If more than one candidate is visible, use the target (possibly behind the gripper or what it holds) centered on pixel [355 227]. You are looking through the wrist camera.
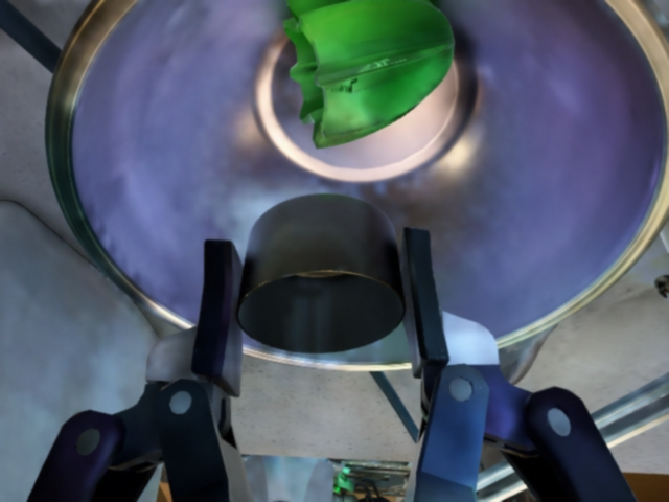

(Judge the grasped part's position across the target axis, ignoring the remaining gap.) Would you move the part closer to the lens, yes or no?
No
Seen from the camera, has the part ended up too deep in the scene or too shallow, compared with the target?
Too shallow
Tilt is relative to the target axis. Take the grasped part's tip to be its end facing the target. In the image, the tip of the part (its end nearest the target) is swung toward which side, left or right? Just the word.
left
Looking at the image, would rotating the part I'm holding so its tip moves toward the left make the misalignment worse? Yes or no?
Yes
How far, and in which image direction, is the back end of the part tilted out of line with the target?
4.8° to the right
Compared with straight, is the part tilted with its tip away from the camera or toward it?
It's tilted with its tip toward the camera.
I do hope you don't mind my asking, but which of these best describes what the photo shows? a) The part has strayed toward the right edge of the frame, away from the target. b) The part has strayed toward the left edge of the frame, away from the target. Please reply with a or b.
b
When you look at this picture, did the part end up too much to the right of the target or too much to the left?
left
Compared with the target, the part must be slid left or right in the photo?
Right
